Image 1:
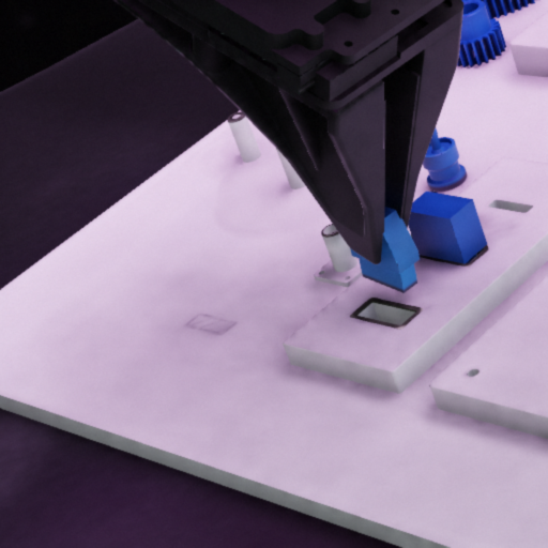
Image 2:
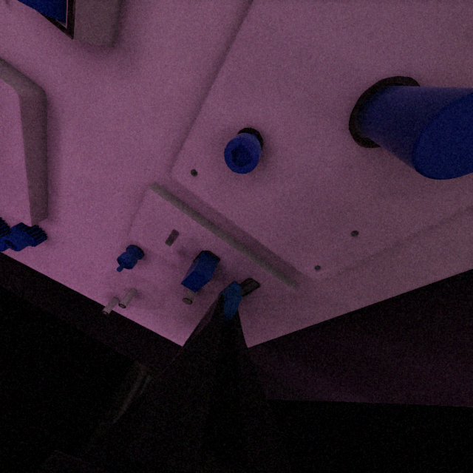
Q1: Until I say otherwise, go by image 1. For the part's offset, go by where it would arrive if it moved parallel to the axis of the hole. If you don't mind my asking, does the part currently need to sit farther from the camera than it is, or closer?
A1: closer

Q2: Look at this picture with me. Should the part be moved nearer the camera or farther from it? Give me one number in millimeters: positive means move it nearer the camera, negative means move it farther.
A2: +10 mm

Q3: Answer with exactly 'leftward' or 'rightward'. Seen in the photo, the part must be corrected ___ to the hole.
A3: leftward

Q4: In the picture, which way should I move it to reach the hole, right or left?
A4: left

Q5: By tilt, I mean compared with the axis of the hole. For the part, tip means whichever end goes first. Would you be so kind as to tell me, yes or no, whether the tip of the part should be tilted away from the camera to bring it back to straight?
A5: No

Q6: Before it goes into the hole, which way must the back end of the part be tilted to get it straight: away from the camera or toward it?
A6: The back end must be tilted 5° away from the camera.

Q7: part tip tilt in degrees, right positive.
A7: -7
